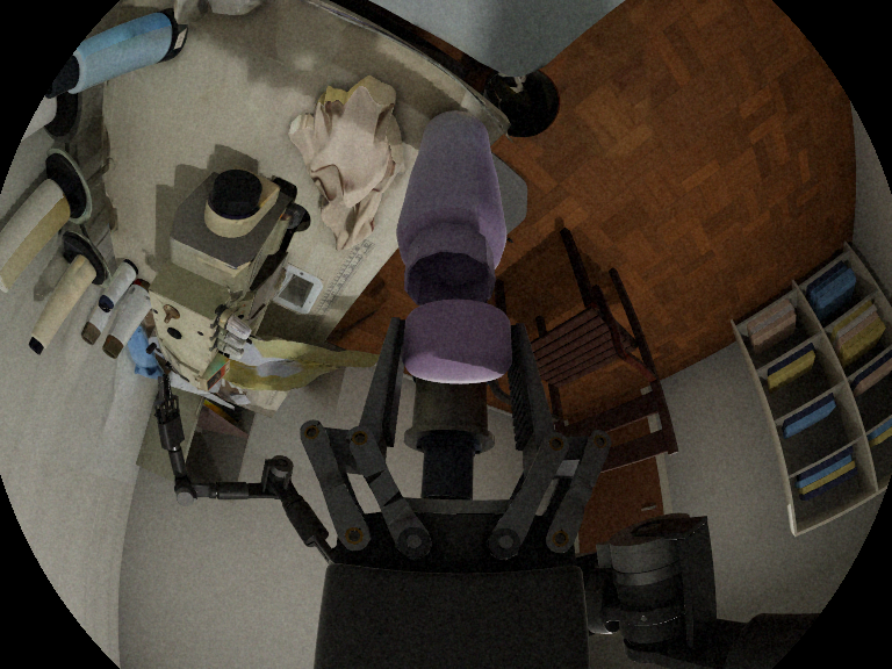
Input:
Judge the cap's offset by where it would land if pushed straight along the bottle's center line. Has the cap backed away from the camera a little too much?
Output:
Yes

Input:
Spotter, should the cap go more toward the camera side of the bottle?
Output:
Yes

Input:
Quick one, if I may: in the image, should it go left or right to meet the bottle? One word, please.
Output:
left

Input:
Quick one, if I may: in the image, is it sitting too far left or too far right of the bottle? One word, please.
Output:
right

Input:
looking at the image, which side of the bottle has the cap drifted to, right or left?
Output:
right

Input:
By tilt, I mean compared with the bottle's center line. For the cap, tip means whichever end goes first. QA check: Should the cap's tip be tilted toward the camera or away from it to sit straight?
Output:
The tip should be tilted 14° away from the camera.

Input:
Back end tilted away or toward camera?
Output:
away

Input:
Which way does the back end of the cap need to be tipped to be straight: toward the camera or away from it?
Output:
The back end needs to be tipped toward the camera.
